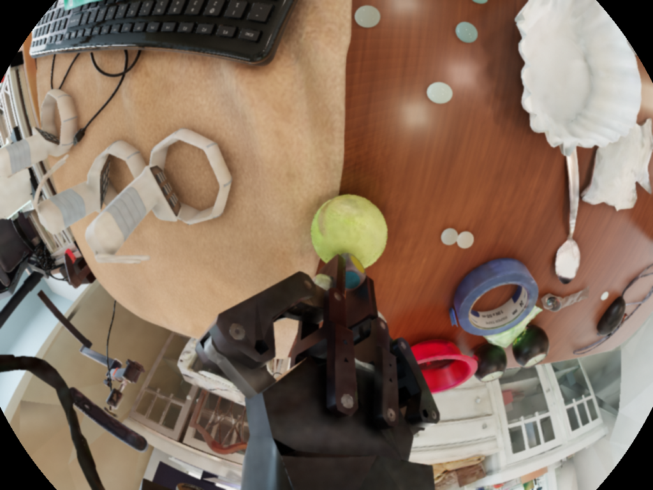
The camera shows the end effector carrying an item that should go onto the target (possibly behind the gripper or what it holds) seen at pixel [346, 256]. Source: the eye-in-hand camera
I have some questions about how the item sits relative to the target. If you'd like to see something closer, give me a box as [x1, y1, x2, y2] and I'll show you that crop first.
[300, 210, 400, 310]
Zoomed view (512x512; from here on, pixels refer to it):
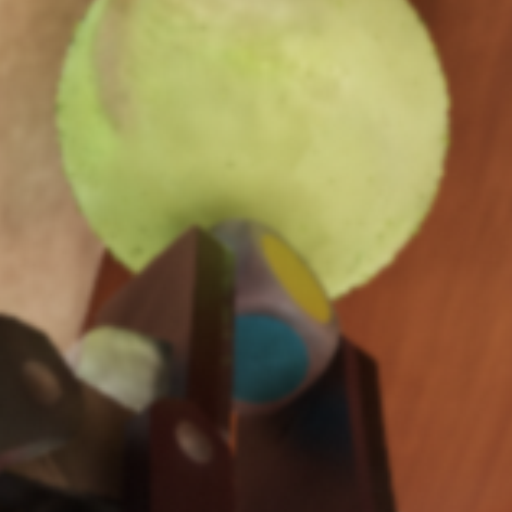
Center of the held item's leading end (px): [240, 277]
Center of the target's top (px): [240, 238]
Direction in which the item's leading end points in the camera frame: [0.02, -0.50, 0.87]
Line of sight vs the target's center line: 38°
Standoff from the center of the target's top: 3.1 mm
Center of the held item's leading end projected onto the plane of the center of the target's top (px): [241, 264]
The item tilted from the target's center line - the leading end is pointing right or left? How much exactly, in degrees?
Left, 5°
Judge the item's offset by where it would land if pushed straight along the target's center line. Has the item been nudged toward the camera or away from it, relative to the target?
Away from it
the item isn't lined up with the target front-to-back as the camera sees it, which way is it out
back, away from the camera
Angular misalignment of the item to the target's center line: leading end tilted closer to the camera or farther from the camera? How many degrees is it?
Farther, 6°
